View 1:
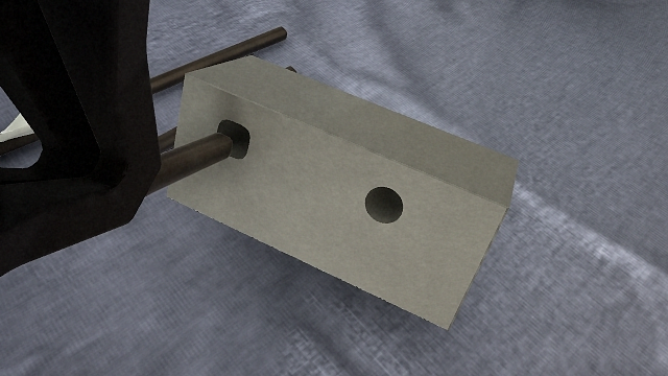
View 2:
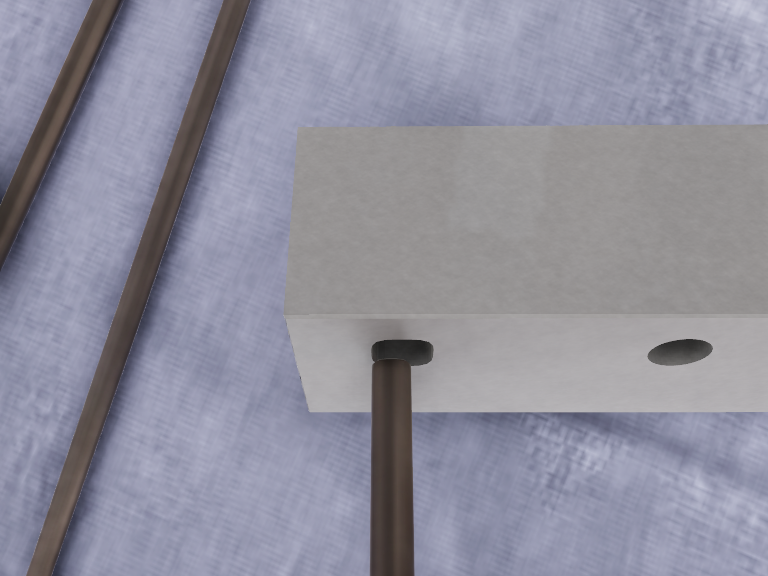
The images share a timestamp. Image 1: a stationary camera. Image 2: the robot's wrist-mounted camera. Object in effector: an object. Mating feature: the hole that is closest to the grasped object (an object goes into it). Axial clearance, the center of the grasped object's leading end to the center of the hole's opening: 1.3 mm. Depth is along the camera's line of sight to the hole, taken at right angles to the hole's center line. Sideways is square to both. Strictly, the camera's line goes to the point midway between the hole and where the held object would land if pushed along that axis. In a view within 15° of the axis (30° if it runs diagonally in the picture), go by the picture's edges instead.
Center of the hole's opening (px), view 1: (232, 139)
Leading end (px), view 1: (223, 144)
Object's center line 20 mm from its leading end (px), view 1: (178, 163)
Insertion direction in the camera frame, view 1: [0.35, -0.35, 0.87]
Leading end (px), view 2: (391, 365)
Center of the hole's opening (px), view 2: (402, 353)
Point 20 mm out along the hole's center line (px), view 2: (403, 476)
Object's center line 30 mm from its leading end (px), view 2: (391, 556)
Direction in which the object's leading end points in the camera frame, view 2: [0.00, -0.83, 0.55]
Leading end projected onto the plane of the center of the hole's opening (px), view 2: (391, 358)
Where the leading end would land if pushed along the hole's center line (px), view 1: (225, 143)

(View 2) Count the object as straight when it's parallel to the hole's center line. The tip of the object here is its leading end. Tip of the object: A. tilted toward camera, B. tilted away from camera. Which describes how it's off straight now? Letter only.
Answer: B

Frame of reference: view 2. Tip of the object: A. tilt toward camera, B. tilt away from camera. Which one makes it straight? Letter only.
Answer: A

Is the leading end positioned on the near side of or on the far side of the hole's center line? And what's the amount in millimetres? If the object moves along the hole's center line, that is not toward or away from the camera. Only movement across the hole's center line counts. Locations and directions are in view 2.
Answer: Far side, 2 mm

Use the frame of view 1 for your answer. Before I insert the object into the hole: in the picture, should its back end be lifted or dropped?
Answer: Dropped

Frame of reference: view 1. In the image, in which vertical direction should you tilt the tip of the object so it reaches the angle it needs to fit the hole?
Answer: Up

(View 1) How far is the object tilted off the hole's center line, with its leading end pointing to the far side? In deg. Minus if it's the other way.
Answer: 3

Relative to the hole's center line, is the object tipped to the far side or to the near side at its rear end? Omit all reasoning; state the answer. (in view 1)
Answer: Near side
